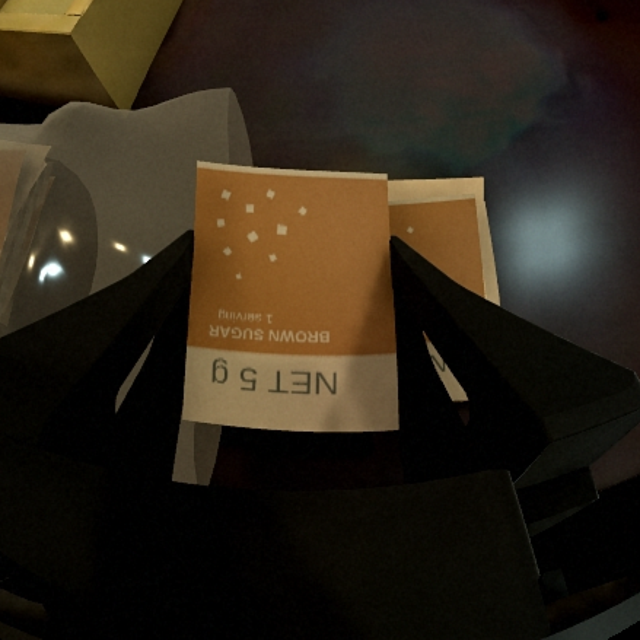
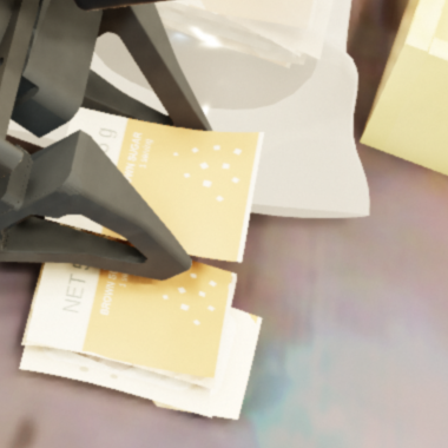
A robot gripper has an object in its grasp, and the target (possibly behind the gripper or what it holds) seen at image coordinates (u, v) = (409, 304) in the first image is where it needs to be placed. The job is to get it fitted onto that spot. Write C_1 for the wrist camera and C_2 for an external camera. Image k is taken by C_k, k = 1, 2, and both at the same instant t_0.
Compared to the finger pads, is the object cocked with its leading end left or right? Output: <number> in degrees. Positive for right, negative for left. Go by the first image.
+2

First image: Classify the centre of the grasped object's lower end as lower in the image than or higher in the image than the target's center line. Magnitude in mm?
0 mm

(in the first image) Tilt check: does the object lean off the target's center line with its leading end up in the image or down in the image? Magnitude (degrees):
4° up

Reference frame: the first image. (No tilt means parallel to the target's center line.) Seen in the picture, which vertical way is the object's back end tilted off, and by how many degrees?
Down, 4°

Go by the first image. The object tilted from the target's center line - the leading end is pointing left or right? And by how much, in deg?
5° left
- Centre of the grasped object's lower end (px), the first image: [304, 299]
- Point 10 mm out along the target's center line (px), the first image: [415, 298]
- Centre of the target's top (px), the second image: [129, 300]
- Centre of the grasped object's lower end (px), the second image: [153, 193]
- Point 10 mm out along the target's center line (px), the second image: [135, 282]
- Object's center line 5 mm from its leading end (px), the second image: [155, 184]
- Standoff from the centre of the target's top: 22 mm
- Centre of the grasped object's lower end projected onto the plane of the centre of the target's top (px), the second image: [140, 233]
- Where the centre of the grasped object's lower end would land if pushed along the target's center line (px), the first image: [309, 310]
